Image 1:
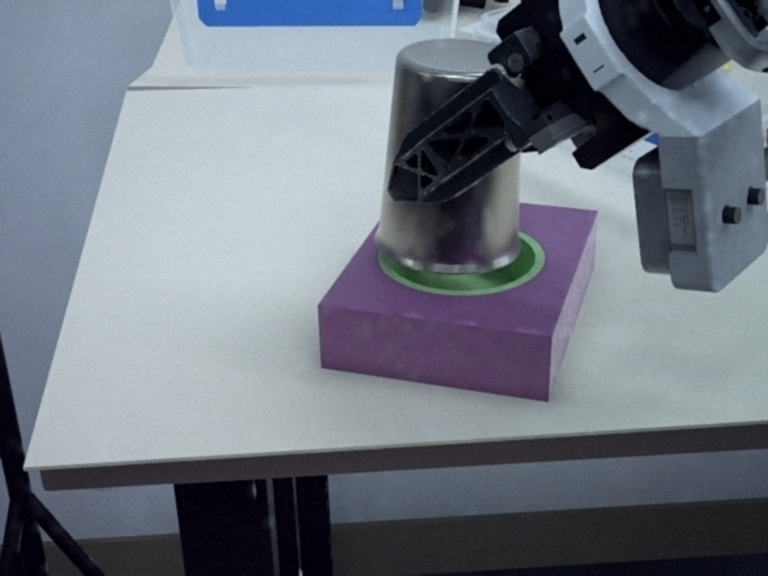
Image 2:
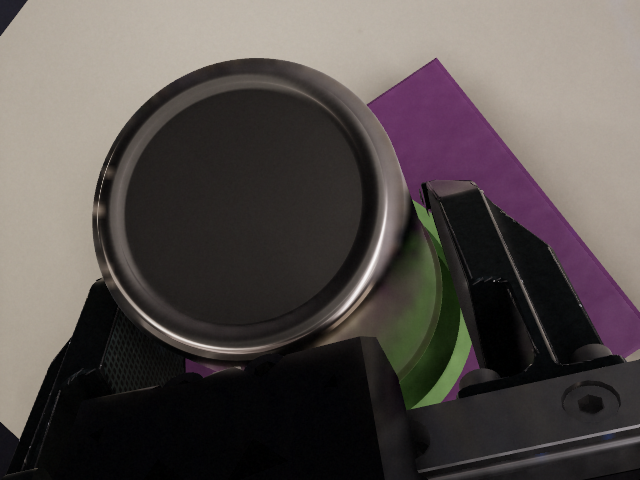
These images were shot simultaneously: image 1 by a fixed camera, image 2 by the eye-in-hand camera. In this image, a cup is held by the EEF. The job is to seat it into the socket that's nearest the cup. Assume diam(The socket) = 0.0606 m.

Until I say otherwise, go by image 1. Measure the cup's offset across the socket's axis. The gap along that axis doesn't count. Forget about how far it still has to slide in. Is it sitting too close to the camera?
No

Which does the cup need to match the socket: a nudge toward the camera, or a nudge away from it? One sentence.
It needs a nudge toward the camera.

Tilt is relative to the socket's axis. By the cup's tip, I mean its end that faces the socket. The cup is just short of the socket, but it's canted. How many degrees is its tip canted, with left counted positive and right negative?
+3°

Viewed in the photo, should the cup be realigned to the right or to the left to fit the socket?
Right

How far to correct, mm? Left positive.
-5.5 mm
